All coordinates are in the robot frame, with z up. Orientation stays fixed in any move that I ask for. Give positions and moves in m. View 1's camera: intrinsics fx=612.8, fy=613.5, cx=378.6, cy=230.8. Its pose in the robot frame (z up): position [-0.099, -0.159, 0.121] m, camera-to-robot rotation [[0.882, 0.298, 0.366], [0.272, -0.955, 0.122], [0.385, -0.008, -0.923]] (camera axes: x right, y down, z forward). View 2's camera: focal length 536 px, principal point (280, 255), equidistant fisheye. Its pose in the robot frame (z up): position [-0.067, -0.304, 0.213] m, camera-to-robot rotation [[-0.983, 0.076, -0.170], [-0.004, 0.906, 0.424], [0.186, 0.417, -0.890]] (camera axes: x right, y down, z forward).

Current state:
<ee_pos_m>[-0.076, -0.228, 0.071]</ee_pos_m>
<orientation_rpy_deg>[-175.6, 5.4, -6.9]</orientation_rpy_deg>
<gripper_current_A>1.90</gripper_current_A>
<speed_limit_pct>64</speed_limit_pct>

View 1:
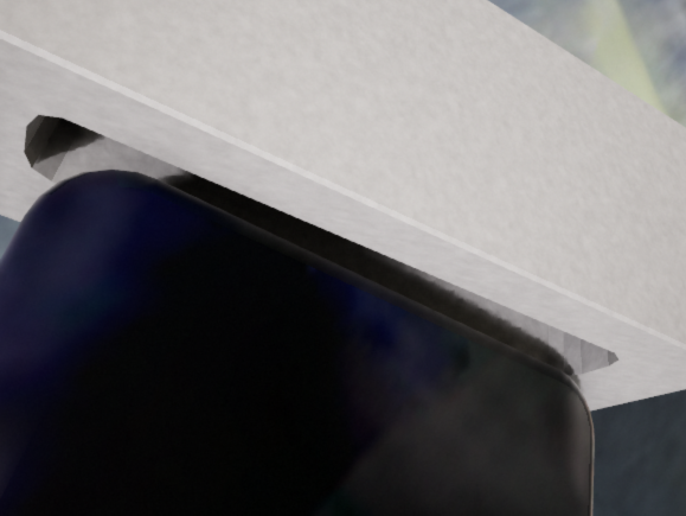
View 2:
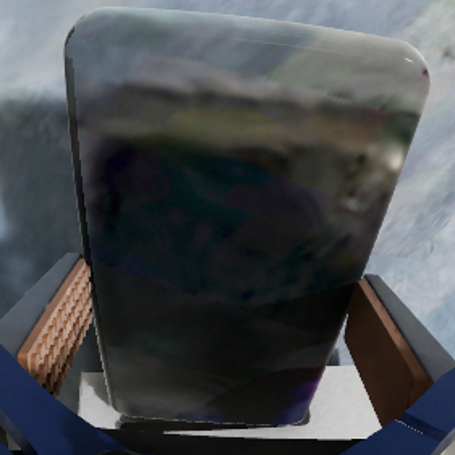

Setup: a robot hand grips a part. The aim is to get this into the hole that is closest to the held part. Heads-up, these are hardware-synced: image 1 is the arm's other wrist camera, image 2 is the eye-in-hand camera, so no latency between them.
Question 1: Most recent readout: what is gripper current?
1.90 A
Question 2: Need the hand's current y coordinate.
-0.228
